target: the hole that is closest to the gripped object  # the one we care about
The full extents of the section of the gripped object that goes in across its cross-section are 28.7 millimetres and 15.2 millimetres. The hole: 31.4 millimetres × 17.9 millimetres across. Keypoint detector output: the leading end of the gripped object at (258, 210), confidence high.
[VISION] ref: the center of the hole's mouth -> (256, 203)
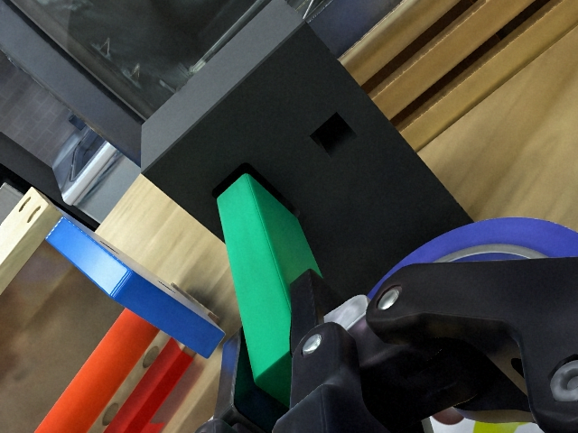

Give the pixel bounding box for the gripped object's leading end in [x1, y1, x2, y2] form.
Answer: [214, 170, 300, 247]
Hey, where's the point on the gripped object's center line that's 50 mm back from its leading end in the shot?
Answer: (284, 292)
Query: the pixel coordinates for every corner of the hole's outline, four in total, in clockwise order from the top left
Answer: (209, 193), (245, 160), (302, 213), (266, 243)
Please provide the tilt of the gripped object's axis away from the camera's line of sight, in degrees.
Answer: 29 degrees
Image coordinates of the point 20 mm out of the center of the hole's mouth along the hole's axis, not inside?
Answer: (265, 231)
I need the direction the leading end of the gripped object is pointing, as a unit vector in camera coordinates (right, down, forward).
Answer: [-0.19, -0.47, 0.86]
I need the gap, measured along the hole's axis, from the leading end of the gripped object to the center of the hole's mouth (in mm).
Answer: 8.5 mm
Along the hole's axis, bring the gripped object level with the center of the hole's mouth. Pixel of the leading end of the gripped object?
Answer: (254, 199)
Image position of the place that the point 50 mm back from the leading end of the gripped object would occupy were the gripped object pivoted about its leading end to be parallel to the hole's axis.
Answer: (284, 293)
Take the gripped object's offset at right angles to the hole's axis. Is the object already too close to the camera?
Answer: Yes
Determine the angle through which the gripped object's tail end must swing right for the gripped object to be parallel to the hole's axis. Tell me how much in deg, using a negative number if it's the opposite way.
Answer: 0
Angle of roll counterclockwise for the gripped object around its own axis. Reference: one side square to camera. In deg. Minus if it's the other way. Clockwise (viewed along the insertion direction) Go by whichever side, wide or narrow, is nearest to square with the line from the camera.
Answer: 27
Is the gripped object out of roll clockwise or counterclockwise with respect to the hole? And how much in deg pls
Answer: 0 degrees
